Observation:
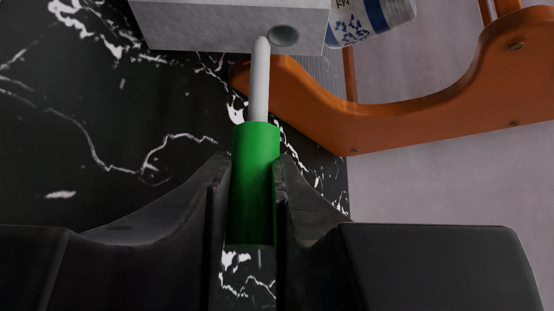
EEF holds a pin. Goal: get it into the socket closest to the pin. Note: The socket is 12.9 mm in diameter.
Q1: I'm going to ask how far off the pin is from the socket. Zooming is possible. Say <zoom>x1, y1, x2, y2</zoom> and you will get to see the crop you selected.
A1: <zoom>200, 0, 320, 120</zoom>
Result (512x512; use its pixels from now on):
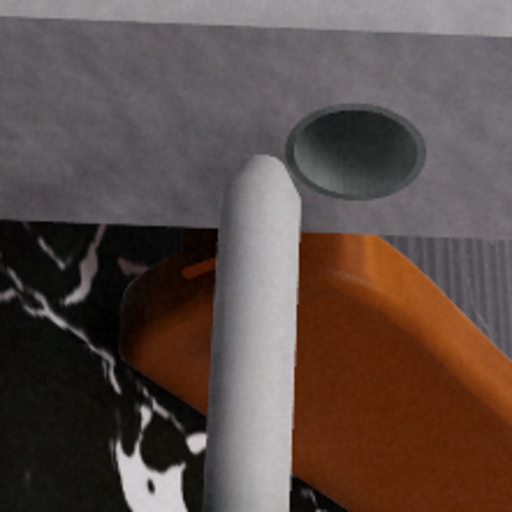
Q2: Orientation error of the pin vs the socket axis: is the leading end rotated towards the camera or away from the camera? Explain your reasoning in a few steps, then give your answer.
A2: Leading end at (261, 166)
30 mm back along its center line: (249, 435)
If it were straight, that would be at (245, 422)
The difference has a component of 13.6 px away from the camera
At about 5.7 px/mm, that's 13.6 / 5.7 = 2.4 mm
Its tail end leans asin(2.4 / 30) = 5° that way, so its leading end points towards the camera
So: towards
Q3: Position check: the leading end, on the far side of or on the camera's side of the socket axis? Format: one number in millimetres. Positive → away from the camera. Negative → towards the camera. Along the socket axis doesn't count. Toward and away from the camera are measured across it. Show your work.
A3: Leading end at (261, 166), socket at (355, 153)
Gap along the axis ≈ 6.5 mm
Pushed straight in, it lands at (265, 116)
Its miss has a component of 31.6 px towards the camera
Scale that way ≈ 6.79 px/mm
Offset = 31.6 / 6.79 = 4.7 mm
So: -4.7
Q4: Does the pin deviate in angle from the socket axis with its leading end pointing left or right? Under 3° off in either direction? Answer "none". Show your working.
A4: Leading end at (261, 166)
30 mm back along its center line: (249, 435)
If it were straight, that would be at (245, 422)
The difference has a component of 4.2 px right
At about 10.74 px/mm, that's 4.2 / 10.74 = 0.4 mm
Its tail end leans asin(0.4 / 30) = 1° that way, so its leading end points left
So: none
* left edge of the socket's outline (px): (294, 150)
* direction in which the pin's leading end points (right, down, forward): [0.03, -0.95, 0.33]
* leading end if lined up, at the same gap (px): (353, 203)
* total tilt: 5°
